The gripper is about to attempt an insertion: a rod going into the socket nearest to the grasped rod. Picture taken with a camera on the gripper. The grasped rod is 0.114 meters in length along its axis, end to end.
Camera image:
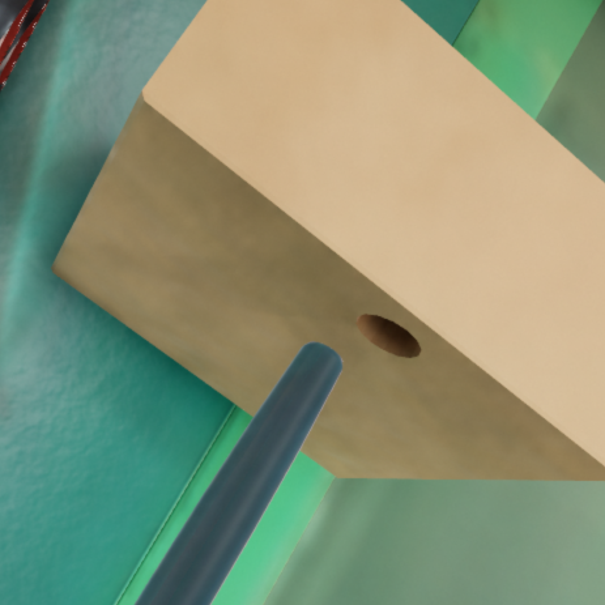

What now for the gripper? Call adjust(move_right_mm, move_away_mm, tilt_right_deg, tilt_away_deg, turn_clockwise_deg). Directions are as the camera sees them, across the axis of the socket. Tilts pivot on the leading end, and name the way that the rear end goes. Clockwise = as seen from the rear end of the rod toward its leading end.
adjust(5.1, 4.5, 0, 0, 0)

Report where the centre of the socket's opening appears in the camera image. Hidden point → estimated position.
[388, 336]

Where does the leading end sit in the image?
[327, 350]

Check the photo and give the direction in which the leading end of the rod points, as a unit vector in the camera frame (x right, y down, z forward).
[0.52, -0.83, 0.20]

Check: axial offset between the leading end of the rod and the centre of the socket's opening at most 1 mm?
No

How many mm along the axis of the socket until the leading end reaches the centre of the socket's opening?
7 mm

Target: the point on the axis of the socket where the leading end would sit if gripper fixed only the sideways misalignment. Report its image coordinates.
[358, 385]

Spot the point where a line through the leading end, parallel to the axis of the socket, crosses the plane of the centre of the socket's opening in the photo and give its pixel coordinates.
[357, 300]
